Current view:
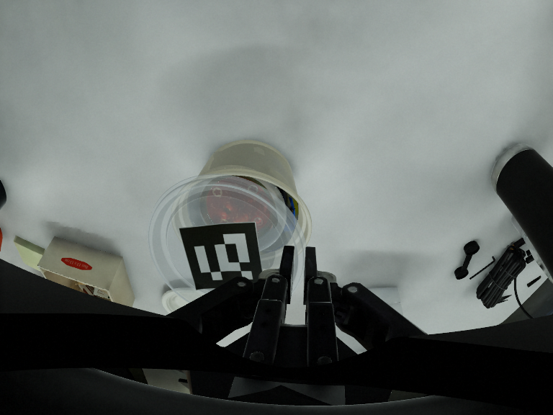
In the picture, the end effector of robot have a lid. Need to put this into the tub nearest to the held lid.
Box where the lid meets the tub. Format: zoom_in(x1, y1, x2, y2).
zoom_in(90, 100, 340, 350)
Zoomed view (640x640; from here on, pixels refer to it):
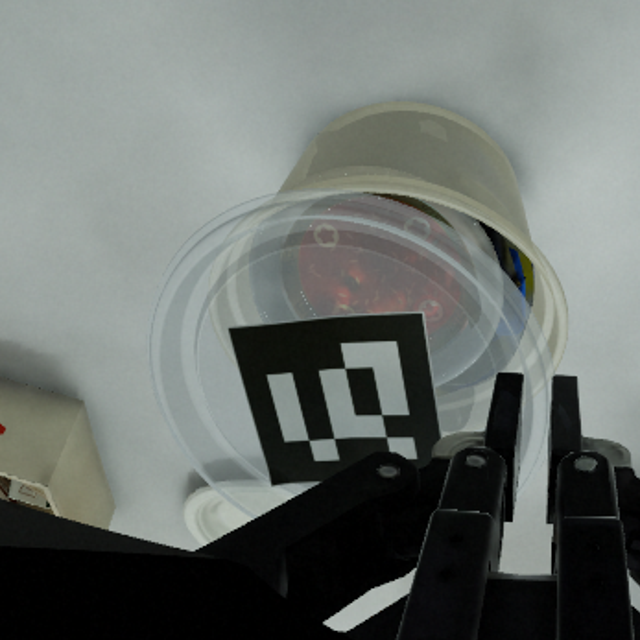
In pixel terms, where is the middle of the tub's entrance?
(383, 335)
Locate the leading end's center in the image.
(344, 385)
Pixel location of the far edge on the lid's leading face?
(319, 512)
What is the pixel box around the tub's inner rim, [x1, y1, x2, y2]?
[215, 196, 557, 437]
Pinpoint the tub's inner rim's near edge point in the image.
(412, 197)
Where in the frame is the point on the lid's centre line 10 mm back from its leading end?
(336, 404)
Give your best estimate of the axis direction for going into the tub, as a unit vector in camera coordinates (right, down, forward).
[0.03, -0.67, 0.74]
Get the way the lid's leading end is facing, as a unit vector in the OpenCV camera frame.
[0.09, -0.39, 0.92]
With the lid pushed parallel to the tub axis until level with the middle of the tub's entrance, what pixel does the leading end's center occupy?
(356, 326)
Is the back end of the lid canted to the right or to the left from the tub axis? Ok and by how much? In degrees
8° left
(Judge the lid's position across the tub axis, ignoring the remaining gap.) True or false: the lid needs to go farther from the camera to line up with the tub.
True
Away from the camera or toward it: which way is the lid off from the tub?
toward
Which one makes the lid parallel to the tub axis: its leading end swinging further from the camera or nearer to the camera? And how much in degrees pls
18° nearer
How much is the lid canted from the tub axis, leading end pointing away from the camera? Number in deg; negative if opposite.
18
